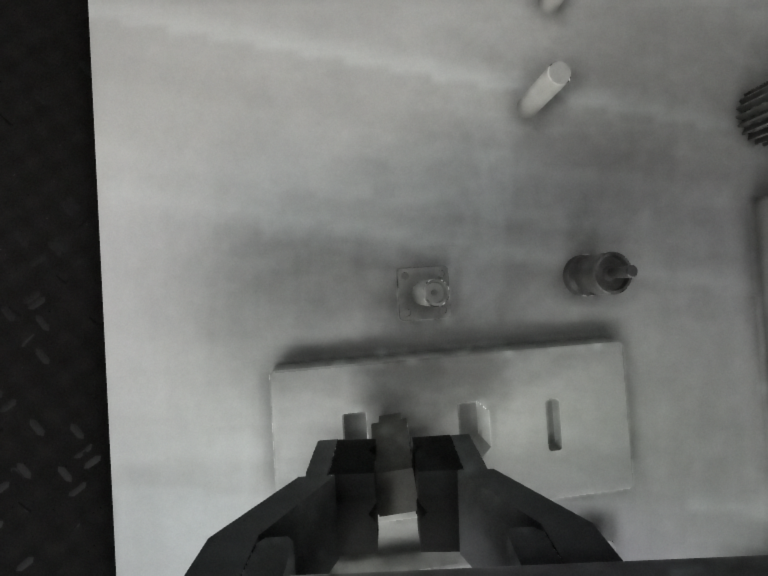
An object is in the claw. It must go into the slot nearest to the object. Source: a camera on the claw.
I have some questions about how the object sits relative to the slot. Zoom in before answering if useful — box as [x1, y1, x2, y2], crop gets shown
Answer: [320, 360, 480, 520]
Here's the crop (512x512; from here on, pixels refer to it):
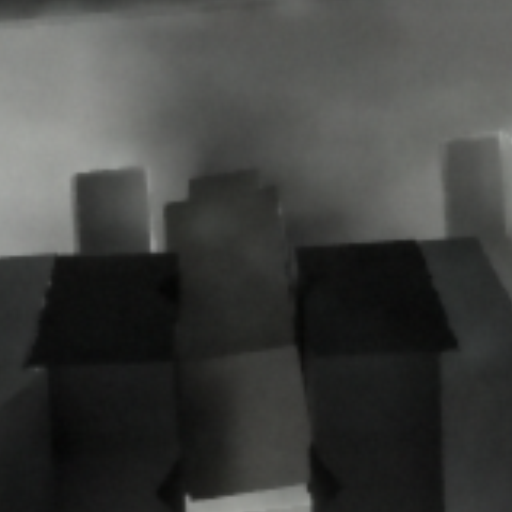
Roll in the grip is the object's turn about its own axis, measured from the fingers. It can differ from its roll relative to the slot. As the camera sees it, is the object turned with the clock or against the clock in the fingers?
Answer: against
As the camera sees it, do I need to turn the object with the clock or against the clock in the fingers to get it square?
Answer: with
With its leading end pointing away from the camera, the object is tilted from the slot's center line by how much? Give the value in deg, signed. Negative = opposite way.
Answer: 2
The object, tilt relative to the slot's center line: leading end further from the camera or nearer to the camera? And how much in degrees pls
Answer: 2 degrees further
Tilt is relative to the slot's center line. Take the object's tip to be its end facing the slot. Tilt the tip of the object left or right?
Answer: Left
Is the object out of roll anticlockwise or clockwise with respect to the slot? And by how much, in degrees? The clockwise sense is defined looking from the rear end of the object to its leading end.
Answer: 6 degrees anticlockwise
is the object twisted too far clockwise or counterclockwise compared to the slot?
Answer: counterclockwise
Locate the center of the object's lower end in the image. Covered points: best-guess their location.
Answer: [239, 269]
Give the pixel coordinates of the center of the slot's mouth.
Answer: [116, 272]
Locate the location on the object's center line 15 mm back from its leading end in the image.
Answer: [241, 348]
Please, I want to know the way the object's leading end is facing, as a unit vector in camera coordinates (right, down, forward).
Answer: [0.02, 0.04, 1.00]
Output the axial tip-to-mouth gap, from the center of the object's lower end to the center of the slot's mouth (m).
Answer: 0.0019
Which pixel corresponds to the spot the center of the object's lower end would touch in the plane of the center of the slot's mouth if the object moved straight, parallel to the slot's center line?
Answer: [237, 261]
